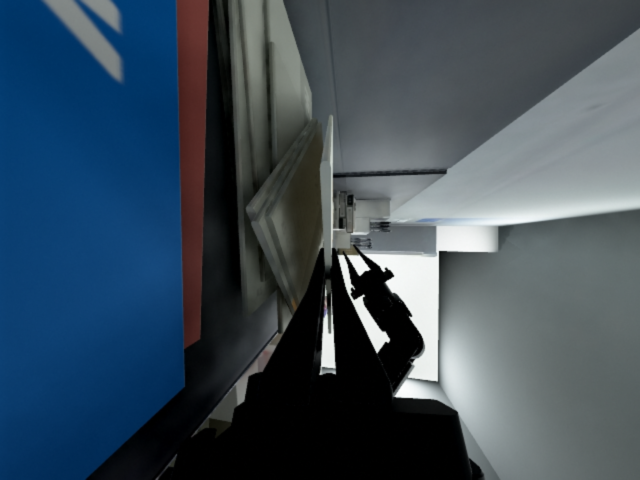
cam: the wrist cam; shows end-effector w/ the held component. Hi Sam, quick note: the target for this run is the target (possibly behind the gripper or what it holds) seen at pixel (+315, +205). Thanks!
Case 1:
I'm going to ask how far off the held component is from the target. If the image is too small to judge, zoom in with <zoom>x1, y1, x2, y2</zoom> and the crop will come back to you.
<zoom>110, 40, 500, 430</zoom>
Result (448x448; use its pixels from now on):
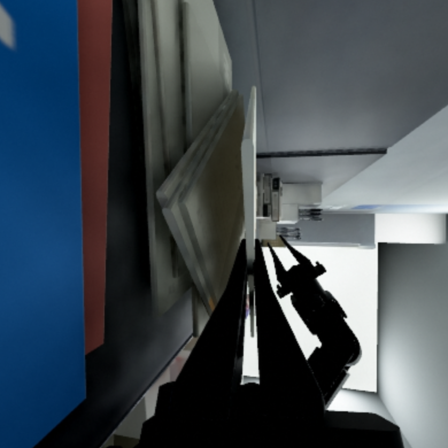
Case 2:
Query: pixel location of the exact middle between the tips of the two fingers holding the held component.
[250, 243]
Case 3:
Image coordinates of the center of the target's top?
[235, 190]
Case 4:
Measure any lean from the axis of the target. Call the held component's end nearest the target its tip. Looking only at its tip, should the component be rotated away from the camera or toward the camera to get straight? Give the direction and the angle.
Away from the camera, 5.0°
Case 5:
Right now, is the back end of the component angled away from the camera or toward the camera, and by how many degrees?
Away from the camera, 5.0 degrees
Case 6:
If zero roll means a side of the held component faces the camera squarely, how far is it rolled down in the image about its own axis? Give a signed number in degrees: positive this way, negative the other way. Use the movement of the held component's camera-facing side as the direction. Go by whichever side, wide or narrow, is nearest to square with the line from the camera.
27.0
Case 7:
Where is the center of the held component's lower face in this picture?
[251, 188]
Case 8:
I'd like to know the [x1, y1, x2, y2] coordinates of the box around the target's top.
[185, 93, 250, 324]
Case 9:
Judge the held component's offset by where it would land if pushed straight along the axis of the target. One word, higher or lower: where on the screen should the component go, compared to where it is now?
lower
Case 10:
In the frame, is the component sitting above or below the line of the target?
Above
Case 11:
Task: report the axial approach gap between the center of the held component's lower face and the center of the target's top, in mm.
15
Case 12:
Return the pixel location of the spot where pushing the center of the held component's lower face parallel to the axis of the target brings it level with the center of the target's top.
[234, 188]
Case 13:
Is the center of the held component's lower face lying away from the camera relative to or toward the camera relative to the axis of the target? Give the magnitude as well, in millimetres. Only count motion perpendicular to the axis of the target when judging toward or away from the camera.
Can't tell exactly from this view: somewhere between 19 mm toward and 6 mm away. A closer look or another angle would help.
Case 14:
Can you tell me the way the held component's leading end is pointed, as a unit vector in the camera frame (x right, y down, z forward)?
[-1.00, 0.01, 0.08]
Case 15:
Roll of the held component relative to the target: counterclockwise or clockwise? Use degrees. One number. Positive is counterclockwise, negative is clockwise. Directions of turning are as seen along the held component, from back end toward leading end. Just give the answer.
-5.4
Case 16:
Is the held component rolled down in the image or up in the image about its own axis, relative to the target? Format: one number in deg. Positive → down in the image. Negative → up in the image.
-5.4
